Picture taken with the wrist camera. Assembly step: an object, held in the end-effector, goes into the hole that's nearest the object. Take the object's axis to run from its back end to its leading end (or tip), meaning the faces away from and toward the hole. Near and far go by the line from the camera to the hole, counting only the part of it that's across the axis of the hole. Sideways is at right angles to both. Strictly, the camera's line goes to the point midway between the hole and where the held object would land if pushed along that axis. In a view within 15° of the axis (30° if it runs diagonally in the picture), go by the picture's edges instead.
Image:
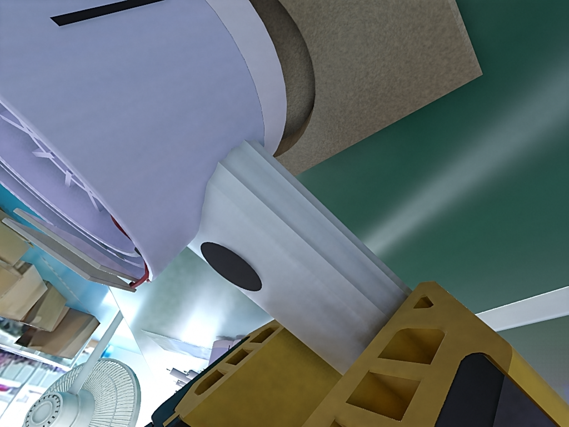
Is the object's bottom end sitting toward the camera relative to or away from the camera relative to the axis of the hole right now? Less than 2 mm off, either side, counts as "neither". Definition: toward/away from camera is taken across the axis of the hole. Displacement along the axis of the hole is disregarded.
toward

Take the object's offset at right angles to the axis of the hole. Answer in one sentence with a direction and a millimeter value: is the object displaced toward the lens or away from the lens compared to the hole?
It is displaced 4.5 mm toward the lens.

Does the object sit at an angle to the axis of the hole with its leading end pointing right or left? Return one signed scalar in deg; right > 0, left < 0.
11.5

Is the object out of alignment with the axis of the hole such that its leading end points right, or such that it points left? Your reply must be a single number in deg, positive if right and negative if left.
11.5
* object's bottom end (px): (202, 83)
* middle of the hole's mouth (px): (223, 88)
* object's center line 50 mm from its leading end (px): (46, 171)
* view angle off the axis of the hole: 34.2°
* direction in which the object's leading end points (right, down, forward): [0.48, -0.66, 0.59]
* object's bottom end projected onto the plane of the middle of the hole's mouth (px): (218, 67)
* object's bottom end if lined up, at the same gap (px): (209, 105)
